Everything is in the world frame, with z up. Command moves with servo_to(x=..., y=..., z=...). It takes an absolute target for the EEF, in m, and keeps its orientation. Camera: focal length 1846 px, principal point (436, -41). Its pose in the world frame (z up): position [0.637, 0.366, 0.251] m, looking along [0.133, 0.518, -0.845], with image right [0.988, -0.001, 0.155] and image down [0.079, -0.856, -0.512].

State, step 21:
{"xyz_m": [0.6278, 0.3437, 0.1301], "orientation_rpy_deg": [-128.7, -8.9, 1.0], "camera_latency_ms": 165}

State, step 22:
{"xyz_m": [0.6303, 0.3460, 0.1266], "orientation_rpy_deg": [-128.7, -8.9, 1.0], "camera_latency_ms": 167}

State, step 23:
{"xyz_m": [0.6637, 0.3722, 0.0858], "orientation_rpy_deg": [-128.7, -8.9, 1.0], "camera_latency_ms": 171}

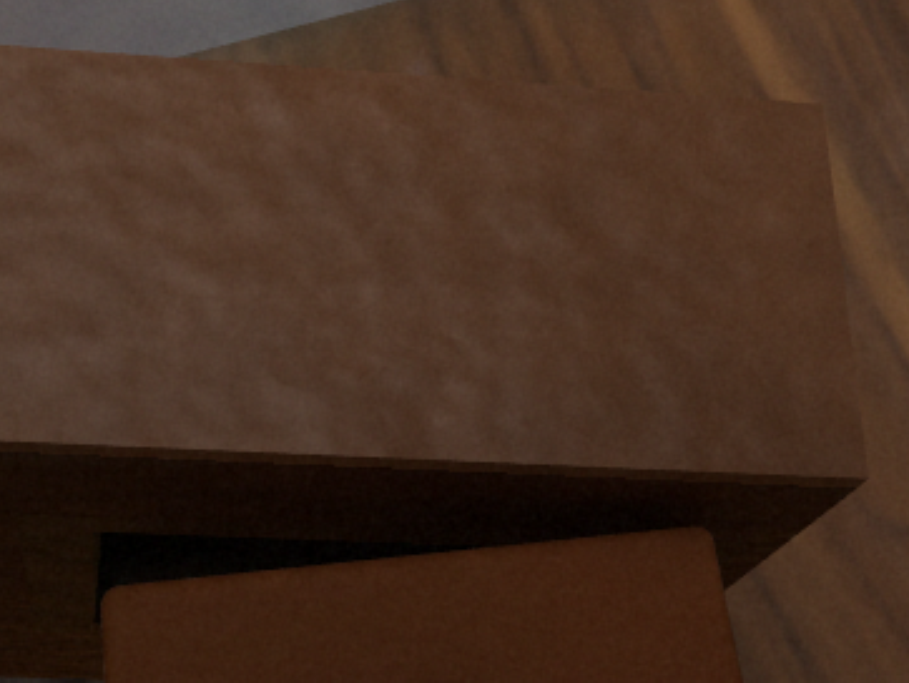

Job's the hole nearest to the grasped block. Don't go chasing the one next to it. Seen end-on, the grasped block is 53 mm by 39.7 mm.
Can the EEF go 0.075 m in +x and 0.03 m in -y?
servo_to(x=0.7387, y=0.3422, z=0.0858)

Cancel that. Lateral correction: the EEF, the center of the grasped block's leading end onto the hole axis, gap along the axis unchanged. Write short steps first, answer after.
Now at [0.6637, 0.3722, 0.0858]
Move by [-0.0007, 0.0000, -0.0178]
x: 0.6637 - 0.0007 = 0.6630
y: 0.3722 + 0.0000 = 0.3722
z: 0.0858 - 0.0178 = 0.0680
Answer: servo_to(x=0.6630, y=0.3722, z=0.0680)

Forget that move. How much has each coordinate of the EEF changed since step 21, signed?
[0.0359, 0.0285, -0.0443]
